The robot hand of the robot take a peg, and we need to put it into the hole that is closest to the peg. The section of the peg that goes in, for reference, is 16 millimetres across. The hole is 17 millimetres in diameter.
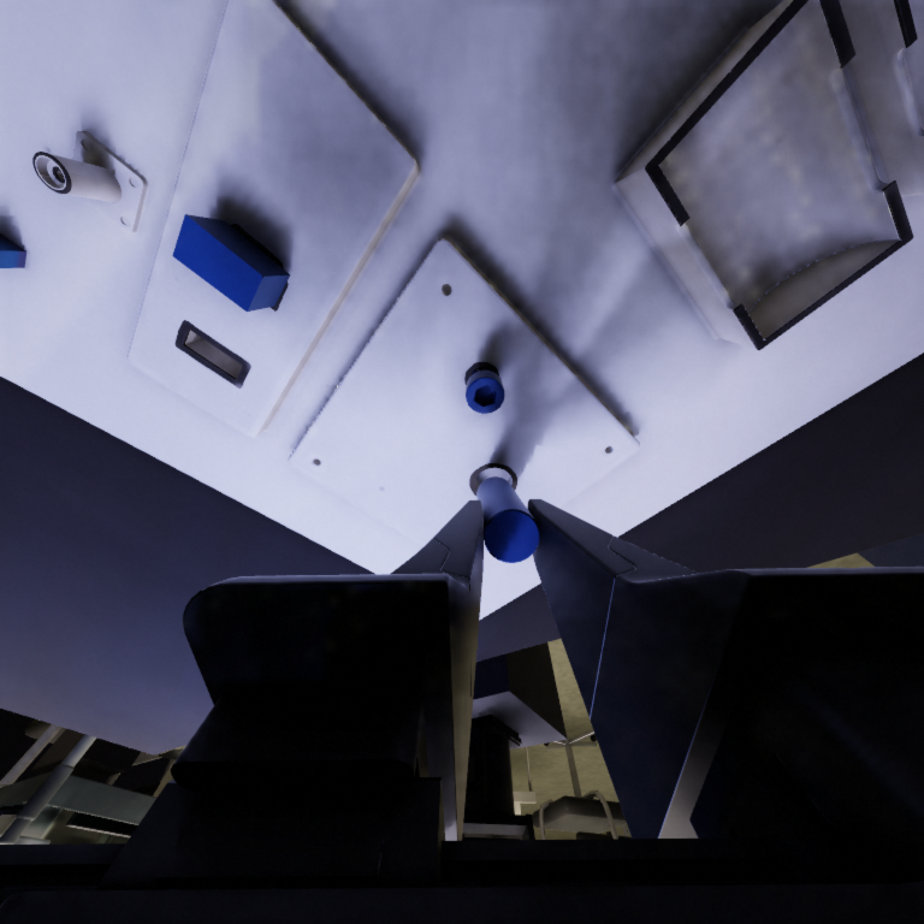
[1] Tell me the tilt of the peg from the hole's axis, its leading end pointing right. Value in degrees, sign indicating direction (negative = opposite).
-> -4

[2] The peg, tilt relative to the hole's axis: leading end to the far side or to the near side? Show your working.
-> If it were straight, the peg would be seen about 39° from end-on
It's seen about 15° from end-on
Its rear end leans 39 - 15 = 24° to the near side, so its leading end points to the far side
=> Far side

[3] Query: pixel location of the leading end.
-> [495, 494]

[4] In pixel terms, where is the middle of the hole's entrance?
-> [493, 483]

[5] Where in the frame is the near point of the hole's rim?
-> [492, 467]

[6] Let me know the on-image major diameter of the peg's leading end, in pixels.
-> 37 px

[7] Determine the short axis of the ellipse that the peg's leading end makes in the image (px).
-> 35 px

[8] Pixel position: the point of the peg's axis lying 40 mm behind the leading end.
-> [506, 525]

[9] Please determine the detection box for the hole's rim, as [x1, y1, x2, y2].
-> [475, 467, 512, 497]

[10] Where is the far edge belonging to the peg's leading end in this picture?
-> [497, 512]

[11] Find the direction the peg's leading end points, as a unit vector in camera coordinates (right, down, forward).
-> [0.01, -0.14, 0.99]

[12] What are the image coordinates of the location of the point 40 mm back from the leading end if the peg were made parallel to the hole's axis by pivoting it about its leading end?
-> [502, 570]

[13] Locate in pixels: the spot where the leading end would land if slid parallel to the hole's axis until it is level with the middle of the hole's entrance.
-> [493, 483]

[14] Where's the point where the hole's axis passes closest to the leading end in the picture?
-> [495, 494]
